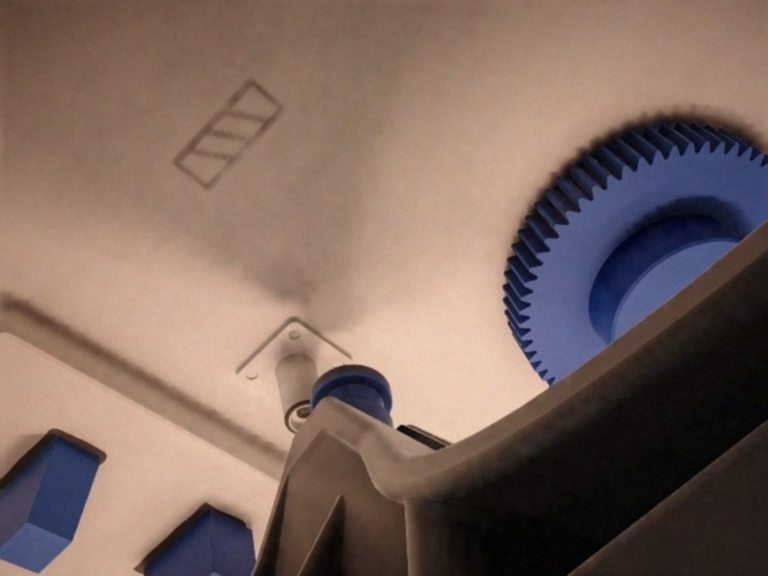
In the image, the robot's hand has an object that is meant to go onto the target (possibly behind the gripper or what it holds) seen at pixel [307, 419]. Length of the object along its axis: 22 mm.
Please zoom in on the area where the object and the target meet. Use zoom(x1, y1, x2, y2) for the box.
zoom(220, 300, 450, 530)
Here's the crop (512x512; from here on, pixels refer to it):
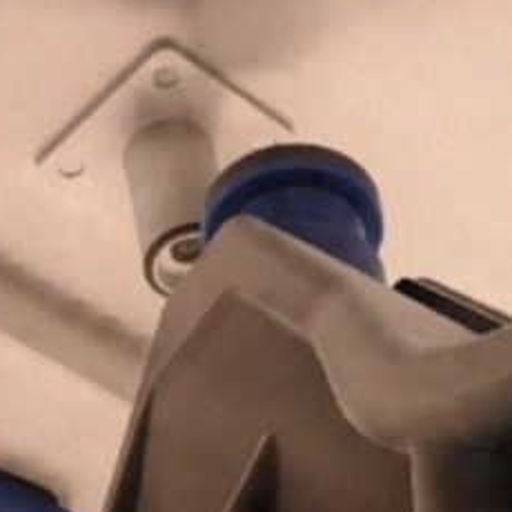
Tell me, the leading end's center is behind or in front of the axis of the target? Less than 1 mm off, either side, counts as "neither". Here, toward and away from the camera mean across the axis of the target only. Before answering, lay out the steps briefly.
Leading end at (290, 211), target at (194, 265)
Gap along the axis ≈ 2.8 mm
Pushed straight on, it lands at (284, 190)
Its miss has a component of 48.5 px toward the viewer
Scale that way ≈ 9.13 px/mm
Offset = 48.5 / 9.13 = 5.3 mm
Answer: In front
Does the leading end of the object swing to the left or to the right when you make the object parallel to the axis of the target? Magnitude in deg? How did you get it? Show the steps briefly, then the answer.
Leading end at (290, 211)
10 mm back along its center line: (300, 294)
If it were straight, that would be at (316, 293)
The difference has a component of 16.0 px to the left
At about 13.08 px/mm, that's 16.0 / 13.08 = 1.2 mm
Its tail end leans asin(1.2 / 10) = 7° that way, so its leading end points to the right
Answer: Left, 7 degrees
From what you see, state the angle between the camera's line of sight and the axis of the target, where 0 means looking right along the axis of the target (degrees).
42 degrees
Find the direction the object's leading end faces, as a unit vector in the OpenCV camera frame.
[-0.11, -0.53, 0.84]
